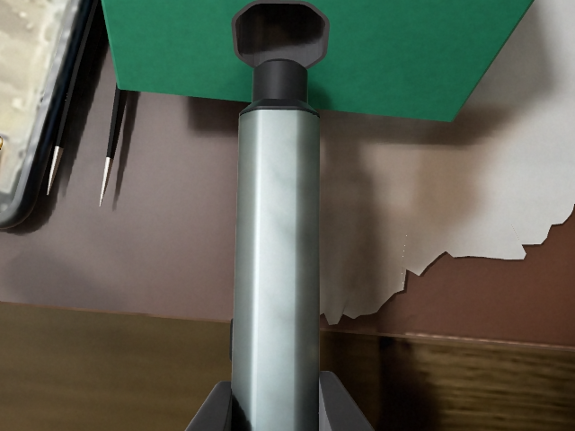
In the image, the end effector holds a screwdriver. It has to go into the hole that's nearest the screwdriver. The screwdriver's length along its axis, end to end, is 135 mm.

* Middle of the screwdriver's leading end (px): [280, 68]
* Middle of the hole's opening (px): [280, 38]
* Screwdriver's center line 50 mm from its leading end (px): [276, 307]
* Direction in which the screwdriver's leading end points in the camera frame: [0.01, -0.98, 0.18]
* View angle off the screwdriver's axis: 65.3°
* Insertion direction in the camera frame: [0.01, -0.89, 0.46]
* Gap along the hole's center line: 3.3 mm
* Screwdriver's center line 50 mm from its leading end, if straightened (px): [276, 293]
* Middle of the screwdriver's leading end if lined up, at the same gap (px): [280, 50]
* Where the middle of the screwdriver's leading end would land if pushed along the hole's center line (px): [280, 57]
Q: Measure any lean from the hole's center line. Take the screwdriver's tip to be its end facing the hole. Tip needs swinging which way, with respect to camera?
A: Away from the camera.
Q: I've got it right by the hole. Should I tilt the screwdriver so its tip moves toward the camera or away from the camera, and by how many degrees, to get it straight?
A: Tip away from the camera, 17.1°
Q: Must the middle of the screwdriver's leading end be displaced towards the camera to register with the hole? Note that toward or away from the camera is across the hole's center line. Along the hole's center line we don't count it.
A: Yes
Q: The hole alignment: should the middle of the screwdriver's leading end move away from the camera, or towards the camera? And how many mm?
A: Towards, 5.4 mm
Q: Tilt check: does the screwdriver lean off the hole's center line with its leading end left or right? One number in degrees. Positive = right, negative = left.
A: -0.2
